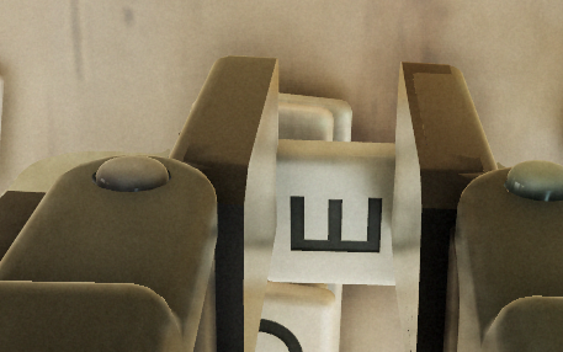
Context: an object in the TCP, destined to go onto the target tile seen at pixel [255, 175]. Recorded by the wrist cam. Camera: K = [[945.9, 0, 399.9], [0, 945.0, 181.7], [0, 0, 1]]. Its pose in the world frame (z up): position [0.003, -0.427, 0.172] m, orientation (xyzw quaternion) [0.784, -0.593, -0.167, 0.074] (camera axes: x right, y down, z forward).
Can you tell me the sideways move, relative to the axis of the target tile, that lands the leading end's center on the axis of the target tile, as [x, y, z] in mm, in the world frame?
[-1.8, 12.8, 0.0]

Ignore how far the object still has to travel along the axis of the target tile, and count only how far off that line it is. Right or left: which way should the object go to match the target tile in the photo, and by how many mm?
Left, 13 mm

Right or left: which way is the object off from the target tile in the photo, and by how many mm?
Right, 13 mm

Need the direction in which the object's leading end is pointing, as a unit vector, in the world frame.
[0.15, 0.24, -0.96]

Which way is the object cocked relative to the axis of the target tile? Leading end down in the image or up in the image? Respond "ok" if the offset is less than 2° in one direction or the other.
up

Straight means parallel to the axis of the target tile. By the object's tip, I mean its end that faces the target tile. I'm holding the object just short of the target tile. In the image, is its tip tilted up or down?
Up

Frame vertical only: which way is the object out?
Toward the bottom

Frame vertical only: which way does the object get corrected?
Toward the top

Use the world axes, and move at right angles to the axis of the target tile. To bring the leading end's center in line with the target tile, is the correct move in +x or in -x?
-x

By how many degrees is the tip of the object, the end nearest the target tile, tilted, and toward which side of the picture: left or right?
11.1° to the left

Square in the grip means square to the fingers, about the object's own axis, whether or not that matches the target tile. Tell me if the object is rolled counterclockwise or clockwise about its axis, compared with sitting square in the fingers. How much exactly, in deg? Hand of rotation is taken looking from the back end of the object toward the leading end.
counterclockwise, 0.9°

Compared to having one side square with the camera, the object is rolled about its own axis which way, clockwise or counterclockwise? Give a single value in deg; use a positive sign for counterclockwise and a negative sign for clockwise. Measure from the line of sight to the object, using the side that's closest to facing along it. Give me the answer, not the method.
2.0

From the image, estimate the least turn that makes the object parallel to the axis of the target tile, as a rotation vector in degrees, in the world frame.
[-14, 9, 0]
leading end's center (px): (338, 206)
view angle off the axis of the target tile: 26.1°
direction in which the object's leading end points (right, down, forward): [-0.02, -0.51, 0.86]
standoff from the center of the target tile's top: 6 mm
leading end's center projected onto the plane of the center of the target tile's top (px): (348, 191)
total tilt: 16.3°
